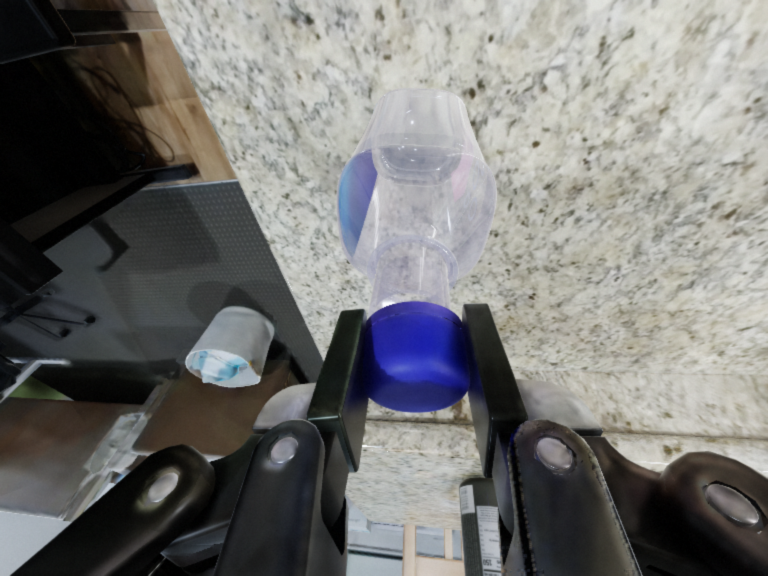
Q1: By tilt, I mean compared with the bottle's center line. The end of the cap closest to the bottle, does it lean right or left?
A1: It leans left.
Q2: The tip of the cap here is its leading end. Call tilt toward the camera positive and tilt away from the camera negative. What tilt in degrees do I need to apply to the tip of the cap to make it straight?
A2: -4°
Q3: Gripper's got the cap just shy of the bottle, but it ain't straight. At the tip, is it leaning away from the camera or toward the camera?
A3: Toward
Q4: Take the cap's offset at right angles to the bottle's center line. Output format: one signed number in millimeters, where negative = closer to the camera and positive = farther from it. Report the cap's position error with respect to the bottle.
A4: 5
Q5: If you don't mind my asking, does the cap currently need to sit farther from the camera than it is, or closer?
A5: closer
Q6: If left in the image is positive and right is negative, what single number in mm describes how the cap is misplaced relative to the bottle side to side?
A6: -1 mm
